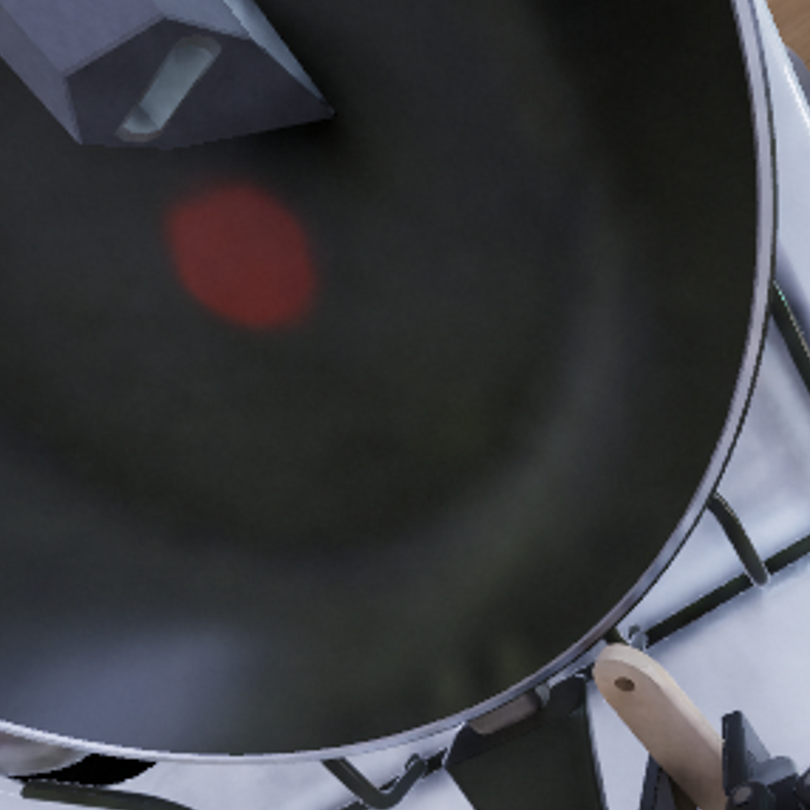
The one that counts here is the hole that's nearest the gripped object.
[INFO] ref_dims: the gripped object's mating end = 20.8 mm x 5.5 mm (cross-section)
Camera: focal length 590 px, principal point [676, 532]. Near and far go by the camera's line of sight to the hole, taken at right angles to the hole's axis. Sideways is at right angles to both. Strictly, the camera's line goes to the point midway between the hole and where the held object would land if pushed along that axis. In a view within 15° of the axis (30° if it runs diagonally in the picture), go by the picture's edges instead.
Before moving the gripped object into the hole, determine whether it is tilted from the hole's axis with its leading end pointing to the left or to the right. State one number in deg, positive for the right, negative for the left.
0

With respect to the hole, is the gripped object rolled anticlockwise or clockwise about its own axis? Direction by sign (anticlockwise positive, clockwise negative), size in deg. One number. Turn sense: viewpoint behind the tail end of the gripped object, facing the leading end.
+6

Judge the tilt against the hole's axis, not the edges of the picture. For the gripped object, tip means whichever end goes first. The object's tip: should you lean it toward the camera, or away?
away

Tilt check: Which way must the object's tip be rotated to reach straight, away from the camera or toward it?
The tip must be rotated 3° away from the camera.

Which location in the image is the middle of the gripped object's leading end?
[607, 652]

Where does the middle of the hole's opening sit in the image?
[168, 91]

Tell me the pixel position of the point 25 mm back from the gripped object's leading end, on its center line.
[657, 711]

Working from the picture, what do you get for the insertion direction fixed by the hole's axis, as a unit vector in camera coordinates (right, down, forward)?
[-0.53, -0.77, -0.35]

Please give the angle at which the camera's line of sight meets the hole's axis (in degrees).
63

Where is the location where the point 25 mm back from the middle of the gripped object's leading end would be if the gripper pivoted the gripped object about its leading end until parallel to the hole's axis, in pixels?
[658, 714]

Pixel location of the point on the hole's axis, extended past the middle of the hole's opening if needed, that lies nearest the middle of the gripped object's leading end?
[616, 644]

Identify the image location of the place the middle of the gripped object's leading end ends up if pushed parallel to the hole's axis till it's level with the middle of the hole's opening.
[151, 100]

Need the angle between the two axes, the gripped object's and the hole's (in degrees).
3
